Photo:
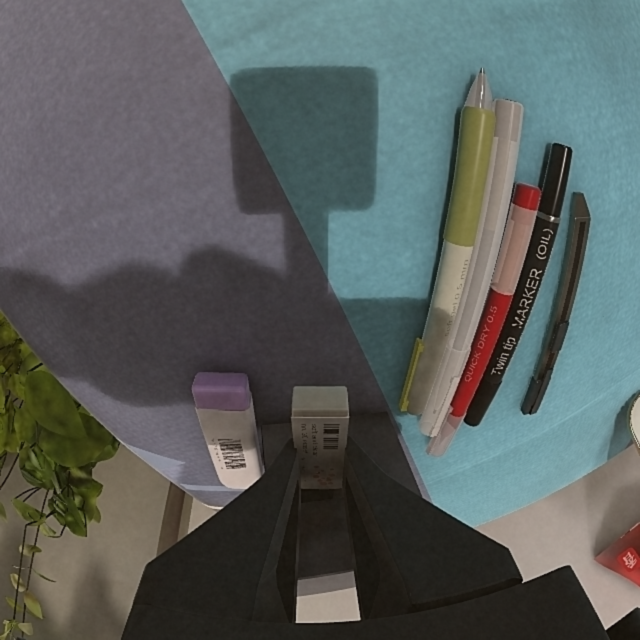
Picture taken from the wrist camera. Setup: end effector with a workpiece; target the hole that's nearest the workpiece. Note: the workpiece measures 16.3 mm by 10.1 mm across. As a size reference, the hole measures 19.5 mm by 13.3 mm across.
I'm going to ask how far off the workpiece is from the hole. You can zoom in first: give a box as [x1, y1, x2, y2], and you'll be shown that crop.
[220, 360, 370, 510]
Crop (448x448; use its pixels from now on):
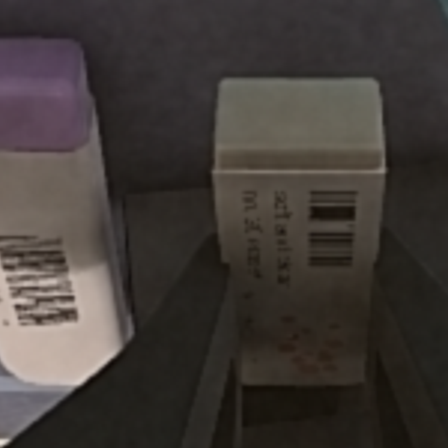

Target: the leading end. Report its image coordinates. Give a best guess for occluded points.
(300, 356)

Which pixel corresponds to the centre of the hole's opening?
(295, 378)

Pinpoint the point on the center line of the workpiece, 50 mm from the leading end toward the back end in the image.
(298, 118)

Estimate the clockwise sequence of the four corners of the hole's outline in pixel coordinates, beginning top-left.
(218, 345), (354, 328), (375, 409), (231, 429)

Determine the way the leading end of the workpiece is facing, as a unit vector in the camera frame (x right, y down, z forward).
[0.00, 0.81, 0.58]

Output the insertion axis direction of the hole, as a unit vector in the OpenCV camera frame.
[-0.05, 0.83, 0.56]

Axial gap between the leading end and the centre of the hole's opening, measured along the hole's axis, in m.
0.0061 m

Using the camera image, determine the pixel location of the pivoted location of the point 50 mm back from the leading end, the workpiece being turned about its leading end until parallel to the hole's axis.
(329, 108)

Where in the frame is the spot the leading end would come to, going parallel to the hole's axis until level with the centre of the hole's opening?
(297, 377)

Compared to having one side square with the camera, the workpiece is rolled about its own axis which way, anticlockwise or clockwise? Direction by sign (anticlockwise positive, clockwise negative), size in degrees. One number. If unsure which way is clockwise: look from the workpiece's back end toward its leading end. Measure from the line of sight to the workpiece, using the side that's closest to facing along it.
-1

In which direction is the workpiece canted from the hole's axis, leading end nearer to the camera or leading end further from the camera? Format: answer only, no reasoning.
Further

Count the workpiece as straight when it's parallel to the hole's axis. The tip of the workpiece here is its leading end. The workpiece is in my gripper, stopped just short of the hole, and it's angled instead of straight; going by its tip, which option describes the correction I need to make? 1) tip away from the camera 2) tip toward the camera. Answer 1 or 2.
2

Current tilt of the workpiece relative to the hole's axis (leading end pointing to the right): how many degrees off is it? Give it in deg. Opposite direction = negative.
3

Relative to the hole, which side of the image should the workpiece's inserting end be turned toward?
Left

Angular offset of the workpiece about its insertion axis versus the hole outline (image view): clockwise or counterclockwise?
clockwise

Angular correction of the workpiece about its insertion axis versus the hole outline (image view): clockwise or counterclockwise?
counterclockwise
